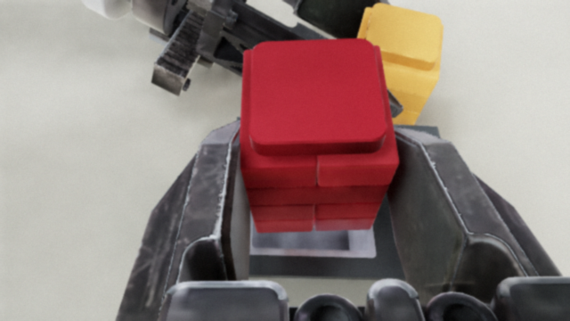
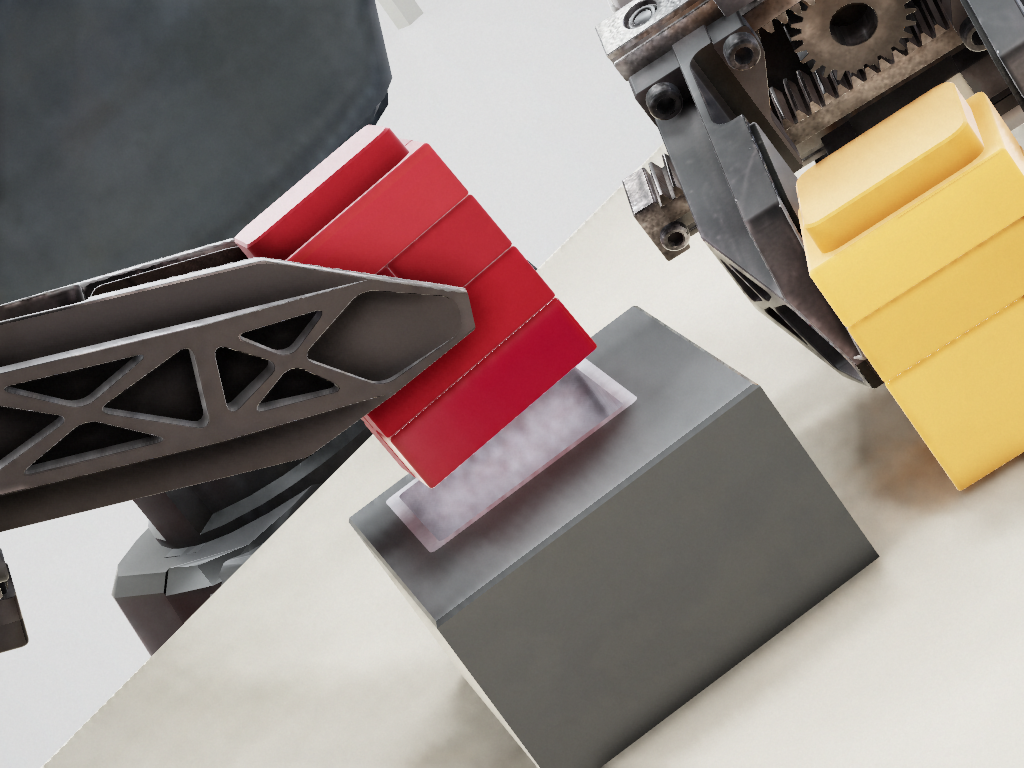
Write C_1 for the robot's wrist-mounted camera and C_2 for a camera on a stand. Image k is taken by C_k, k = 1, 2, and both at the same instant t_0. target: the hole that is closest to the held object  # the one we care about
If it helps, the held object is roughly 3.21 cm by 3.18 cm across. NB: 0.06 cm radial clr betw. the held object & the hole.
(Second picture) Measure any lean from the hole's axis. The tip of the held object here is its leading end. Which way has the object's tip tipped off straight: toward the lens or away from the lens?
Toward the lens, by 6°.
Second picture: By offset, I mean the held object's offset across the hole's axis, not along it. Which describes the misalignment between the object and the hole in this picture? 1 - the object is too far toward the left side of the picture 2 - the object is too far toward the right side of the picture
2
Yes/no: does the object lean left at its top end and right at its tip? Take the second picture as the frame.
yes
